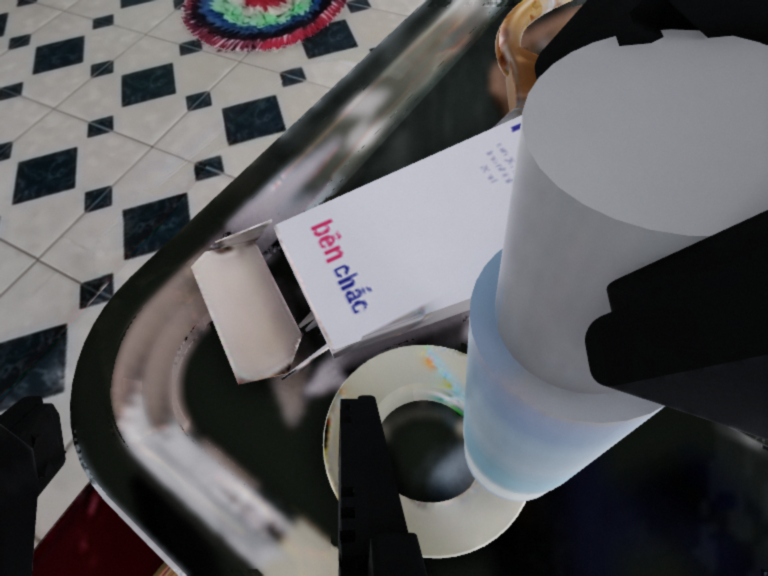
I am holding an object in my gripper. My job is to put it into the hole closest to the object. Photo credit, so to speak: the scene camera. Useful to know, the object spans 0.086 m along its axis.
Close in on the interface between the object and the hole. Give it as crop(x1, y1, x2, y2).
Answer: crop(280, 106, 750, 576)
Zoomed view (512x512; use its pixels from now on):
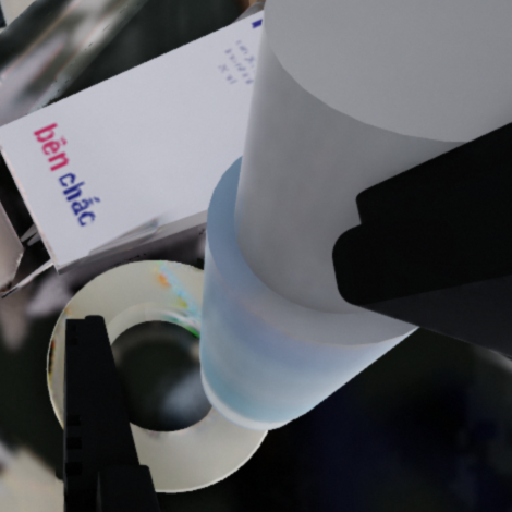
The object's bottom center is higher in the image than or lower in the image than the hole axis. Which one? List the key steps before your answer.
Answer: Bottom at (254, 372), hole at (159, 362)
Gap along the axis ≈ 4.2 mm
Pushed straight in, it lands at (250, 376)
Its miss has a component of 14.9 px down in the image
Scale that way ≈ 5.0 px/mm
Offset = 14.9 / 5.0 = 3.0 mm
So: Lower
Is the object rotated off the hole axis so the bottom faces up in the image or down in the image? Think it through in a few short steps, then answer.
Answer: Bottom at (254, 372)
50 mm back along its center line: (301, 279)
If it were straight, that would be at (335, 291)
The difference has a component of 13.6 px up in the image
At about 8.81 px/mm, that's 13.6 / 8.81 = 1.5 mm
Its rear end leans asin(1.5 / 50) = 2° that way, so its bottom points down in the image
So: Down
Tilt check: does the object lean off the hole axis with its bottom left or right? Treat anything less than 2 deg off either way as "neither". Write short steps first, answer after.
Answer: Bottom at (254, 372)
50 mm back along its center line: (301, 279)
If it were straight, that would be at (335, 291)
The difference has a component of 30.8 px left
At about 9.2 px/mm, that's 30.8 / 9.2 = 3.3 mm
Its rear end leans asin(3.3 / 50) = 4° that way, so its bottom points right
So: Right
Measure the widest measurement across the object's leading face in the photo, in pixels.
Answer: 114 px
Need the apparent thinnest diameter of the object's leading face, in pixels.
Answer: 104 px
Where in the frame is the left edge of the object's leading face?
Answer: (200, 374)
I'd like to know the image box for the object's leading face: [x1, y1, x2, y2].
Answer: [200, 321, 309, 430]
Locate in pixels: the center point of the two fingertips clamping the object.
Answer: (395, 125)
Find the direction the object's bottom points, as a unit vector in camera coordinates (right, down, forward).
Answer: [0.14, 0.51, 0.85]
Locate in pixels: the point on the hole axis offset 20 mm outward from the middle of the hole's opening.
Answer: (160, 340)
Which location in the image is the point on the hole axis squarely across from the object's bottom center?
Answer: (159, 358)
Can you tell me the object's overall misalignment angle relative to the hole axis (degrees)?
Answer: 4 deg
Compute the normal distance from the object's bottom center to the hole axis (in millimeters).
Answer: 18.9 mm
